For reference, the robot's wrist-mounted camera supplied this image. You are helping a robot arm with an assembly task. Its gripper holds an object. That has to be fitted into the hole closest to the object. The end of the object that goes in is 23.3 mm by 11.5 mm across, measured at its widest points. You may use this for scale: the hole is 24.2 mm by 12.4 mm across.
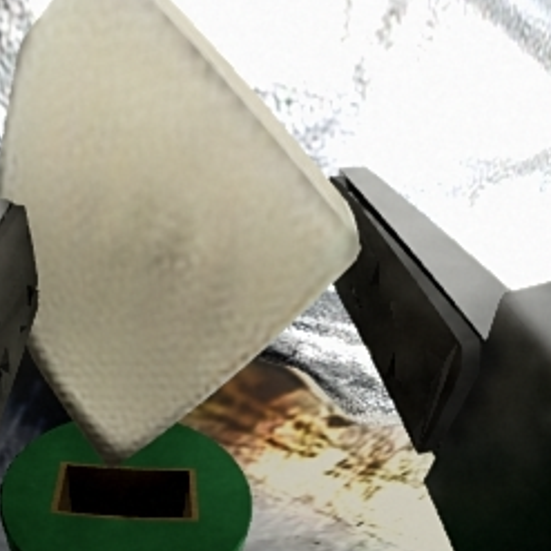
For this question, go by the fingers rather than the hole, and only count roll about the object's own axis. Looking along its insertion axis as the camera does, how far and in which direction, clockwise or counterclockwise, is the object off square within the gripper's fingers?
It's 18° clockwise off square in the fingers.

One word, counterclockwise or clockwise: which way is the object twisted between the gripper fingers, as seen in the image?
clockwise

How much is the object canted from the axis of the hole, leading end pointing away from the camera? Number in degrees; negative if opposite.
0

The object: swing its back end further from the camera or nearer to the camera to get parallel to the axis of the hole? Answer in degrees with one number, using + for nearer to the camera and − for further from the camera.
0

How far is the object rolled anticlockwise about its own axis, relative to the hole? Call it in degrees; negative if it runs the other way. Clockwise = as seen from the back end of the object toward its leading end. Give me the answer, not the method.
-19

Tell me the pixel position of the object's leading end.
[123, 446]

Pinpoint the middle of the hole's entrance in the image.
[125, 491]

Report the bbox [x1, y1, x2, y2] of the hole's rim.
[56, 464, 192, 518]

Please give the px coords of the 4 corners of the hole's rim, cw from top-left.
[66, 464], [188, 470], [192, 518], [56, 511]

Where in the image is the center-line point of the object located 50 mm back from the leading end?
[126, 166]

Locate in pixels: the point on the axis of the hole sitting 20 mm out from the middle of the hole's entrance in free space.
[126, 419]

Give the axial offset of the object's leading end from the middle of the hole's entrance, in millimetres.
13 mm

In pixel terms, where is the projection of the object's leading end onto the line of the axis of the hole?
[126, 446]

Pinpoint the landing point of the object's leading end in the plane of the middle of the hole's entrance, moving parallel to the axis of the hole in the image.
[123, 492]
